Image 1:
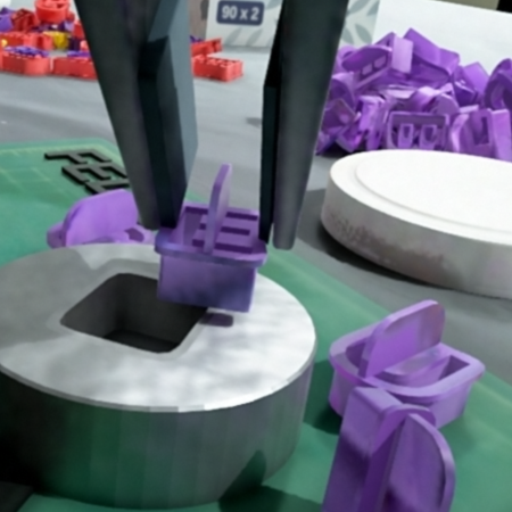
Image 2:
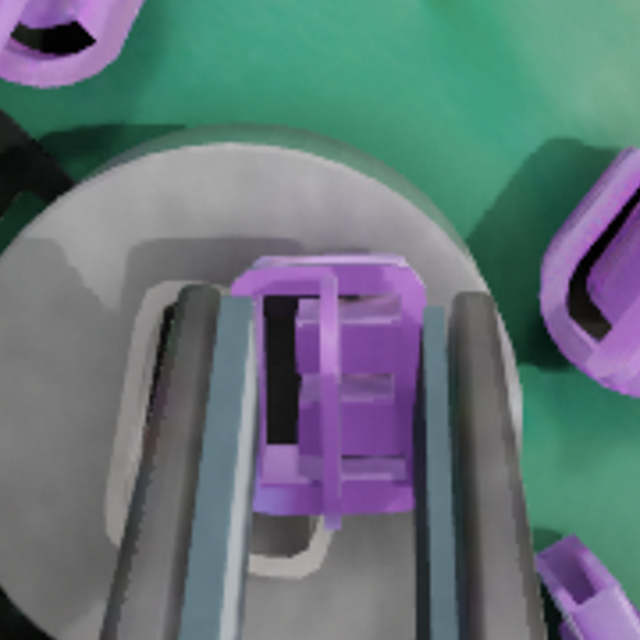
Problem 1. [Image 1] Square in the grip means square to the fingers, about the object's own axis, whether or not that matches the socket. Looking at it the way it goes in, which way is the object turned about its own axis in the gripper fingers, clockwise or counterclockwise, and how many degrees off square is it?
2.5° counterclockwise

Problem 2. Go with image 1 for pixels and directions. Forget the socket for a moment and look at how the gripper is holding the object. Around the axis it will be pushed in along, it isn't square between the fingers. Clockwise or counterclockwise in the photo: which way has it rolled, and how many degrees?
counterclockwise, 2.5 degrees

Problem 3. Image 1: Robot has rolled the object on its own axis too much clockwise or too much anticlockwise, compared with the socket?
anticlockwise

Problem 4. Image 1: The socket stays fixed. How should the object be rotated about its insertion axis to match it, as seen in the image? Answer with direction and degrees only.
clockwise 11.4 degrees

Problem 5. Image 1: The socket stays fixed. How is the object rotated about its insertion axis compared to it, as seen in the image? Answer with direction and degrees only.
counterclockwise 11.4 degrees

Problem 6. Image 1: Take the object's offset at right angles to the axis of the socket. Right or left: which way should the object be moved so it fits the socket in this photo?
left

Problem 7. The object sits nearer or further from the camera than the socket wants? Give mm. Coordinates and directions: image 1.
Further, 8 mm.

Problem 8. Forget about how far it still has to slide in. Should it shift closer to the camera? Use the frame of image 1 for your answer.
Yes

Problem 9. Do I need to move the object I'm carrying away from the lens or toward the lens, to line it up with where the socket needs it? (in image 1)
I need to move it toward the lens.
